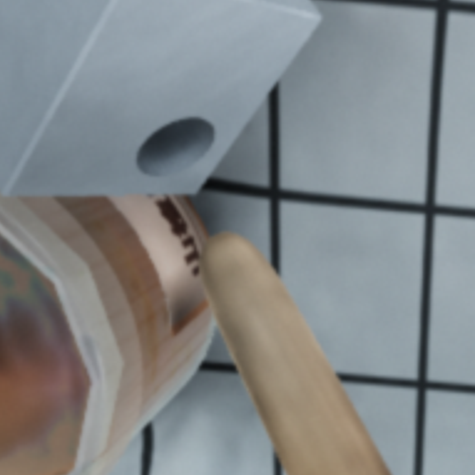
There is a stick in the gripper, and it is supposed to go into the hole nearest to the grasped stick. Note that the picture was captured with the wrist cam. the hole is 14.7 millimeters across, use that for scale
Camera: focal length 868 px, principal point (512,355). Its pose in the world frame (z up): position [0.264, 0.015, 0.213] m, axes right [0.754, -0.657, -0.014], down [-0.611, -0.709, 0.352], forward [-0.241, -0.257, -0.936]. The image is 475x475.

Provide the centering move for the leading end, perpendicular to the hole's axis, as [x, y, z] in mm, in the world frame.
[3.5, 0.0, 0.0]
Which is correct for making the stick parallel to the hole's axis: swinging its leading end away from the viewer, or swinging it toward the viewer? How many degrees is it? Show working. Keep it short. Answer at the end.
Leading end at (219,242)
30 mm back along its center line: (295,389)
If it were straight, that would be at (315,381)
The difference has a component of 3.1 px toward the viewer
At about 1.66 px/mm, that's 3.1 / 1.66 = 1.9 mm
Its tail end leans asin(1.9 / 30) = 4° that way, so its leading end points away from the viewer
Answer: toward, 4°
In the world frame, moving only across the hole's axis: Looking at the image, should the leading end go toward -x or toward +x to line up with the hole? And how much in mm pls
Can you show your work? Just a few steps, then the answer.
Move to the right ≈ 3.2 mm, along [0.91, -0.18, -0.38]
Move away from the viewer ≈ -1.5 mm, along [-0.43, -0.39, -0.82]
x: 3.2 × 0.91 + -1.5 × -0.43 = 3.6 mm
Answer: +x, 3.6 mm
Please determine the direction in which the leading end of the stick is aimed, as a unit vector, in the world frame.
[0.07, 0.85, -0.52]
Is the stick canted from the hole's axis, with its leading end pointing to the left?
no
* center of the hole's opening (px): (176,147)
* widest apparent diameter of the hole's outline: 85 px
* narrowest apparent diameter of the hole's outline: 48 px
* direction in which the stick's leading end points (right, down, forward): [-0.50, -0.83, 0.25]
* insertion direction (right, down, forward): [-0.59, -0.79, 0.17]
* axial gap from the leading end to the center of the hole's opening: 18.7 mm
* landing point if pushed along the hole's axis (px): (163,161)
